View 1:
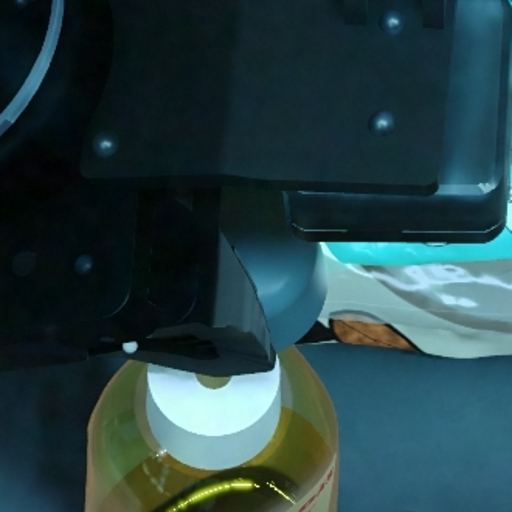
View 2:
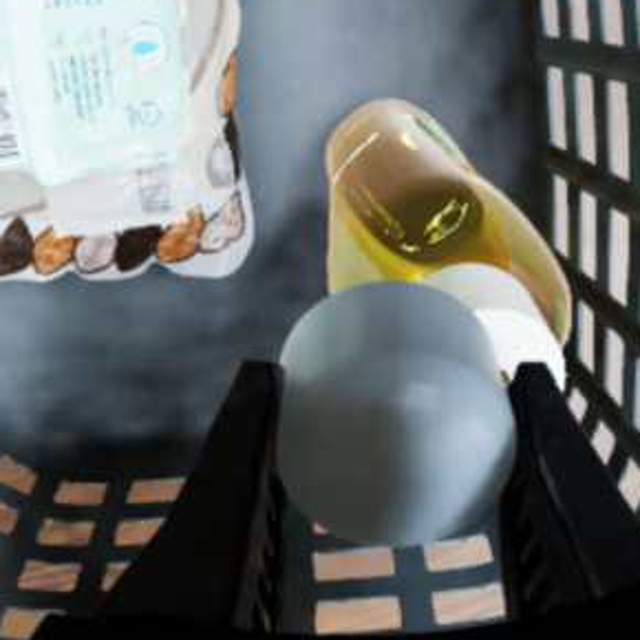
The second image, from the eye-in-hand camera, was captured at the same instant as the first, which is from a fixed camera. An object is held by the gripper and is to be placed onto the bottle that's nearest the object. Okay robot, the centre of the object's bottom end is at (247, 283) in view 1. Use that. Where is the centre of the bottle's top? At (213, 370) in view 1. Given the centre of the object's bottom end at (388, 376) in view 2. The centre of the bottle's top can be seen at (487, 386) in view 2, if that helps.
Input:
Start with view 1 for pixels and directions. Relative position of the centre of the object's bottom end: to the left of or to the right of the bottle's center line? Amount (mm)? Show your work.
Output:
Leading end at (247, 283), bottle at (213, 370)
Gap along the axis ≈ 7.0 mm
Pushed straight on, it lands at (247, 294)
Its miss has a component of 31.4 px to the right
Scale that way ≈ 4.77 px/mm
Offset = 31.4 / 4.77 = 6.6 mm
=> 6.6 mm right
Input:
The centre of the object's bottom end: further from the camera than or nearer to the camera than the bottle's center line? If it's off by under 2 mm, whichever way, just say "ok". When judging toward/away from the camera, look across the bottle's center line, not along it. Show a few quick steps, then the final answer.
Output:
View 1: leading end at (247, 283), bottle at (213, 370)
View 2: leading end at (388, 376), bottle at (487, 386)
Let g be the gap along the axis, d the offset away from view 1's camera, and s the offset to the right in view 1
s ≈ 6.6 mm
In view 1 it looks 18.4 mm out along the axis: 0.32 g + 0.95 d - 0.01 s = 18.4
In view 2 it looks -7.0 mm out along the axis: 0.49 g - 0.3 d - 0.82 s = -7.0
Solving: g = 7.2 mm, d = 17.0 mm
=> Further
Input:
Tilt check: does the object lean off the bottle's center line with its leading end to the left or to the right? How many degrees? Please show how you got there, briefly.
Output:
Leading end at (247, 283)
20 mm back along its center line: (237, 249)
If it were straight, that would be at (248, 249)
The difference has a component of 11.4 px to the left
At about 4.87 px/mm, that's 11.4 / 4.87 = 2.3 mm
Its tail end leans asin(2.3 / 20) = 7° that way, so its leading end points to the right
=> 7° right
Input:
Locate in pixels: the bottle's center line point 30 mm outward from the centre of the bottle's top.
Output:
(214, 322)
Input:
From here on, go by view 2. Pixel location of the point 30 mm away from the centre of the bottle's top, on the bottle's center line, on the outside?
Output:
(525, 484)
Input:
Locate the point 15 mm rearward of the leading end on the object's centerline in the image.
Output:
(394, 434)
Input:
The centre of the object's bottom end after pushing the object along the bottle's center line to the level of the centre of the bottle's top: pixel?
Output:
(385, 357)
